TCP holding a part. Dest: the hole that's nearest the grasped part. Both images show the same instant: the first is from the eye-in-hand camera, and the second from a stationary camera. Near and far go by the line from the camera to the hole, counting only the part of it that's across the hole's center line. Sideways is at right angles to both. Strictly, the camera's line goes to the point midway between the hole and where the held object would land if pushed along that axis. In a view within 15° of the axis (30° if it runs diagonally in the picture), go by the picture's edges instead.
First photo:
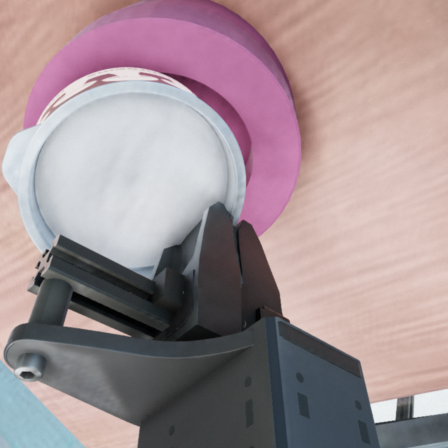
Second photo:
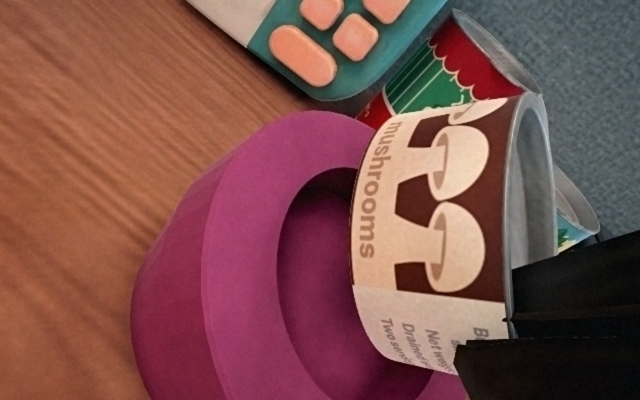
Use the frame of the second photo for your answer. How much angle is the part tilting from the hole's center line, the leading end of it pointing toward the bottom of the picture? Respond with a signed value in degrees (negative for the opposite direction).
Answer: -15
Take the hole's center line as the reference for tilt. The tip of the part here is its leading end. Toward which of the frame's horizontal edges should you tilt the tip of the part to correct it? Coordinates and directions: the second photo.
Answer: Toward the bottom edge
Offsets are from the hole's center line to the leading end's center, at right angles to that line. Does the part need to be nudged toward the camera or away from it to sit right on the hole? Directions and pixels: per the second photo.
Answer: Toward it
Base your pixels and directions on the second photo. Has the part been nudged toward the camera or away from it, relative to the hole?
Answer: Away from it
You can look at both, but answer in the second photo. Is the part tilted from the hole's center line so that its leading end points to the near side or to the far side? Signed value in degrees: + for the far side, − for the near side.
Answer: -10
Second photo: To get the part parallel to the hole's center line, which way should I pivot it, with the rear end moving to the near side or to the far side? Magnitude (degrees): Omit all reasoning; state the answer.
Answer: near side, 10 degrees
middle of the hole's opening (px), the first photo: [163, 159]
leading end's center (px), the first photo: [129, 161]
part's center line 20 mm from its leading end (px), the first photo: [134, 180]
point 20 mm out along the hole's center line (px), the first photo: [156, 186]
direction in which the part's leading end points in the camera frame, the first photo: [-0.26, -0.35, 0.90]
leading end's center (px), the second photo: [410, 235]
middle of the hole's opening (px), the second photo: [374, 281]
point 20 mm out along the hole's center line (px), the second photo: [434, 268]
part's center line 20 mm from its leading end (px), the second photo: [486, 237]
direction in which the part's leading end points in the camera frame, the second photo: [-0.81, 0.03, 0.59]
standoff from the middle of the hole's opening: 12 mm
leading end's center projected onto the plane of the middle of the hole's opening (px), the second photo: [377, 244]
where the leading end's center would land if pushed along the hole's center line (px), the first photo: [135, 146]
